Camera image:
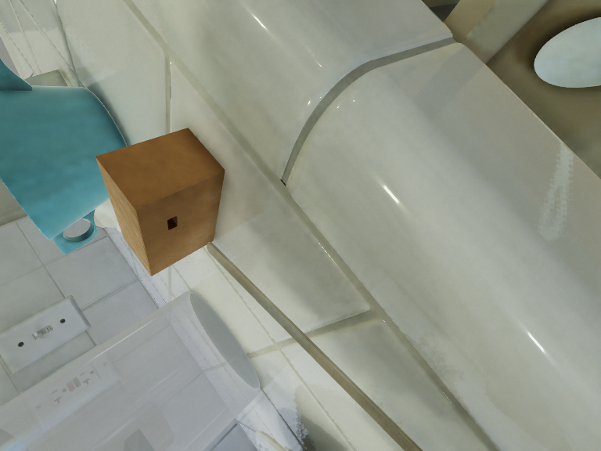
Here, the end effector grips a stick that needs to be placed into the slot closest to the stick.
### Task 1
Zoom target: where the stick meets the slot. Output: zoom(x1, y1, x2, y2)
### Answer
zoom(110, 160, 300, 350)
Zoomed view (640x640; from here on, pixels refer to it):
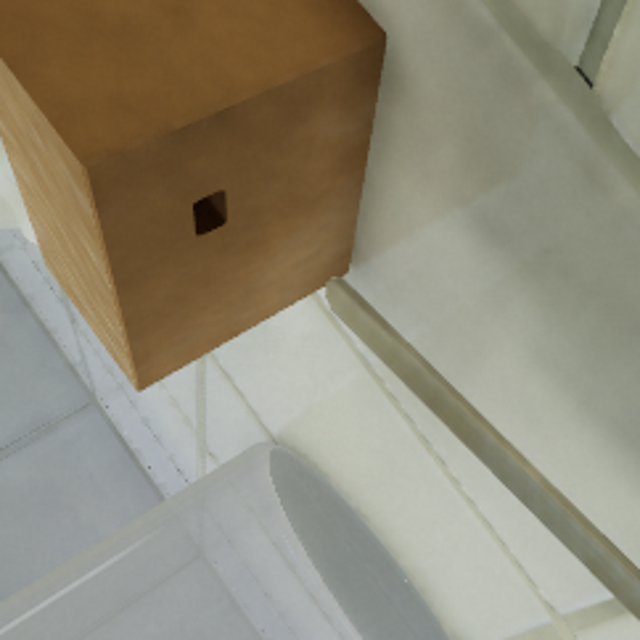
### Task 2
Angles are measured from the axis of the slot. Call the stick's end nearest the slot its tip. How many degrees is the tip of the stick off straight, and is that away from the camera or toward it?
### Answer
12°, away from the camera
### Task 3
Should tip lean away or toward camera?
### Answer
toward
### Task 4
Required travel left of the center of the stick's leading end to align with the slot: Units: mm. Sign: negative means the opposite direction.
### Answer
5.2
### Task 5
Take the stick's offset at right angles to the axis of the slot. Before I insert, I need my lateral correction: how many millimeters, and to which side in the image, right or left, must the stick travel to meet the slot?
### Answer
5.2 mm, left
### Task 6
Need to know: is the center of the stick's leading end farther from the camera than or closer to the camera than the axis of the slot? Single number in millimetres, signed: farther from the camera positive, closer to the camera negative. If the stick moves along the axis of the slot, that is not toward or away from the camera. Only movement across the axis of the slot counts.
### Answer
-4.0
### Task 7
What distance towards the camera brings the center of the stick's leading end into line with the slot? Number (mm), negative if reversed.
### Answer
-4.0
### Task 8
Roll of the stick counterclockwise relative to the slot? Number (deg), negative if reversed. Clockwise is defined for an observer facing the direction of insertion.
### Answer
-7
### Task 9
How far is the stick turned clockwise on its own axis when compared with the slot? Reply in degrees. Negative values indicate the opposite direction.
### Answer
7
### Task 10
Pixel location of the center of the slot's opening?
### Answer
[210, 213]
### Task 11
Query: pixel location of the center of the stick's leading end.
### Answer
[330, 287]
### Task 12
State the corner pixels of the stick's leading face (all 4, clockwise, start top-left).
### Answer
[326, 274], [335, 269], [334, 300], [325, 305]
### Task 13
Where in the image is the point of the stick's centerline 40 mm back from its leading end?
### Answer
[582, 537]
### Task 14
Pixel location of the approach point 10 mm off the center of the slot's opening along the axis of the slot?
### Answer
[259, 276]
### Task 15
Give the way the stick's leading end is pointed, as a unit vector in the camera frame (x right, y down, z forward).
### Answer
[-0.72, -0.58, 0.38]
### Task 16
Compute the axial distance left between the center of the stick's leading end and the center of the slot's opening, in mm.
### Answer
17.6 mm
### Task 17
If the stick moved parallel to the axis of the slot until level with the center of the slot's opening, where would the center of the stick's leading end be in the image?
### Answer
[240, 174]
